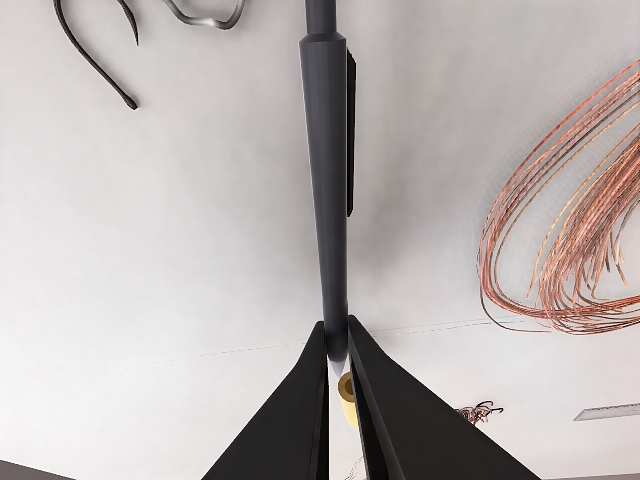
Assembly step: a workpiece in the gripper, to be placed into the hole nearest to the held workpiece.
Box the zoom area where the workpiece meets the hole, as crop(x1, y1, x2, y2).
crop(280, 330, 380, 430)
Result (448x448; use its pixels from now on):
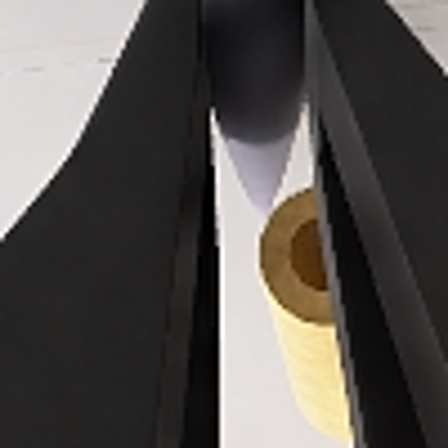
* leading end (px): [262, 217]
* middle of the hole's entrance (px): [324, 253]
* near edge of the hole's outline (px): [334, 291]
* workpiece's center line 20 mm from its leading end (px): [259, 126]
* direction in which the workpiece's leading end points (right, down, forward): [0.06, 0.77, 0.64]
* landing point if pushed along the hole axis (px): [276, 271]
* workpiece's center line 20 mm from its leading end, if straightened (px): [240, 129]
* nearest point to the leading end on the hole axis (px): [314, 197]
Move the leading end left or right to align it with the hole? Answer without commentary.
right
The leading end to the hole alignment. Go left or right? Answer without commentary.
right
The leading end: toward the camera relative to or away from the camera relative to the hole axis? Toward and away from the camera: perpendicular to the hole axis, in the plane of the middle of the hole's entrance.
toward
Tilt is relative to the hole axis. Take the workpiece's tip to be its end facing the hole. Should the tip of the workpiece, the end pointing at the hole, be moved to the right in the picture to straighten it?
Yes
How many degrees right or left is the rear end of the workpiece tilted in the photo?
6° right.
